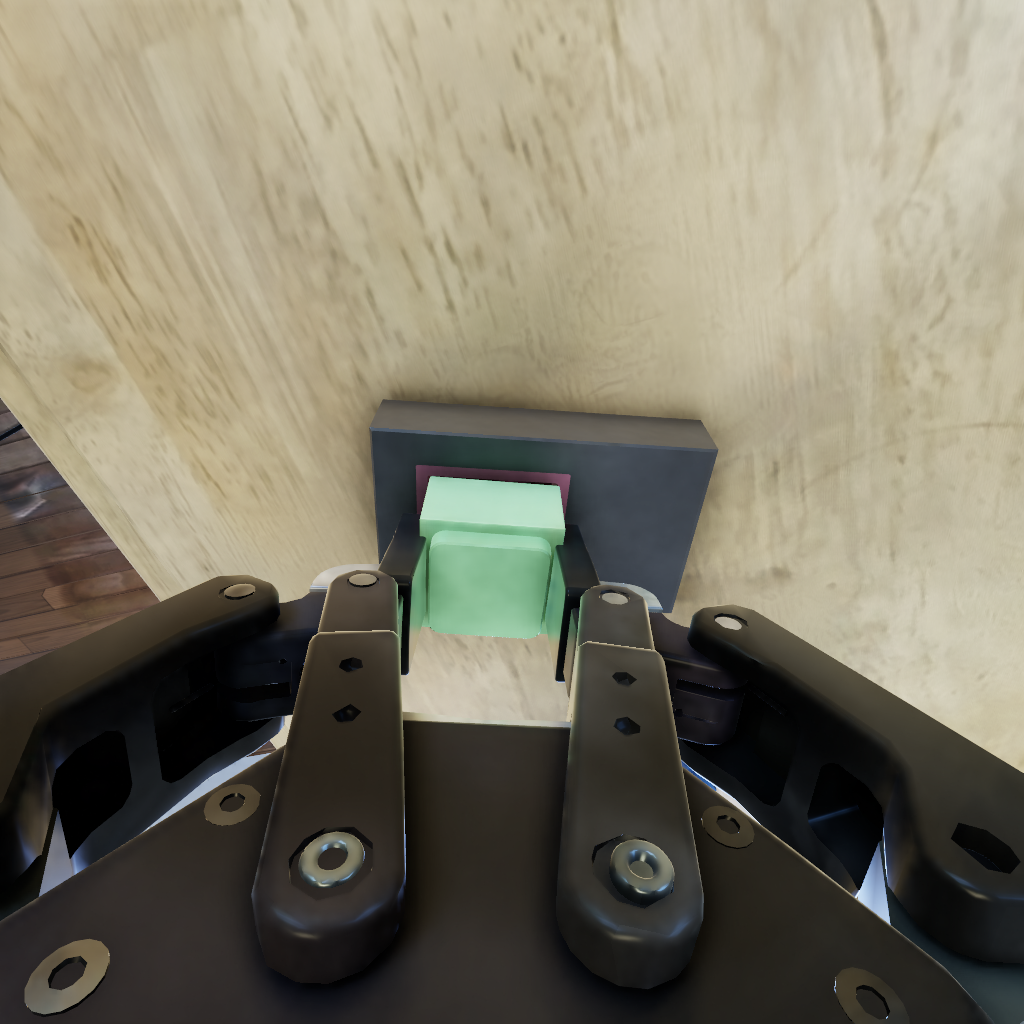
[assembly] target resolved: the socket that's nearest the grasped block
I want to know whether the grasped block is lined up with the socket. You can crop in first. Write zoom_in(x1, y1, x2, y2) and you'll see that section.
zoom_in(360, 400, 630, 670)
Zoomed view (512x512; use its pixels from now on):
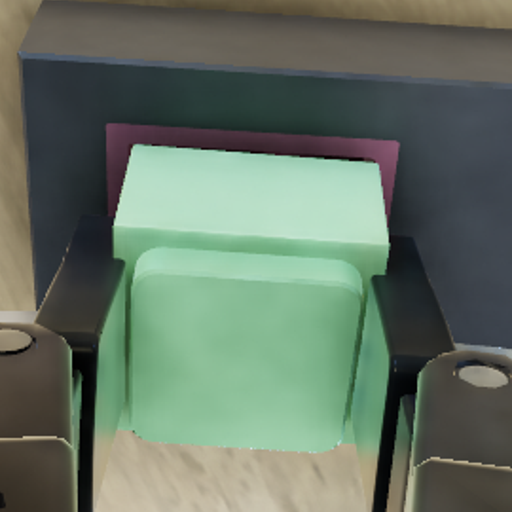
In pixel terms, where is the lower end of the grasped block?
x=248, y=253
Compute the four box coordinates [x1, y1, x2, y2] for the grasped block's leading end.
[129, 143, 379, 351]
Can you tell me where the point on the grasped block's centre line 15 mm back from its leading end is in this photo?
x=244, y=322
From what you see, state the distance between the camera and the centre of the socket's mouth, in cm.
15.7 cm
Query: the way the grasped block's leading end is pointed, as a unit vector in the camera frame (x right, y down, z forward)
[0.00, -0.54, 0.84]
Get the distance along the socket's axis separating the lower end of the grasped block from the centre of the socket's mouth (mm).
2.9
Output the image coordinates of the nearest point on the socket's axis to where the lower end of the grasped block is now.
x=245, y=263
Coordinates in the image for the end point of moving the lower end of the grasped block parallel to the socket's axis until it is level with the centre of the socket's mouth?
x=248, y=241
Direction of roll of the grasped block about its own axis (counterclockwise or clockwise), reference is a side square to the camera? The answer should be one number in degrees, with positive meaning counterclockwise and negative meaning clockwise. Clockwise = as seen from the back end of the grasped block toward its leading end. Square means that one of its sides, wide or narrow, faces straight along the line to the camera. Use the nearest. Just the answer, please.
-1
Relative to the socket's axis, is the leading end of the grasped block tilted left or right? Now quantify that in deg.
0°
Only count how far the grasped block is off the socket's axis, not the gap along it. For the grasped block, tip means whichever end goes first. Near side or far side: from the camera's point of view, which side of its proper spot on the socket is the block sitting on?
Near side
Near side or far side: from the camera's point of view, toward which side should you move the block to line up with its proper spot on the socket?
Far side
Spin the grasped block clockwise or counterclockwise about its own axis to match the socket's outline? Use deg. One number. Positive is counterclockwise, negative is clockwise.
1
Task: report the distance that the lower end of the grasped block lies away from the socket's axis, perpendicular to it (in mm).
1.7
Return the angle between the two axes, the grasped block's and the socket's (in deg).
1
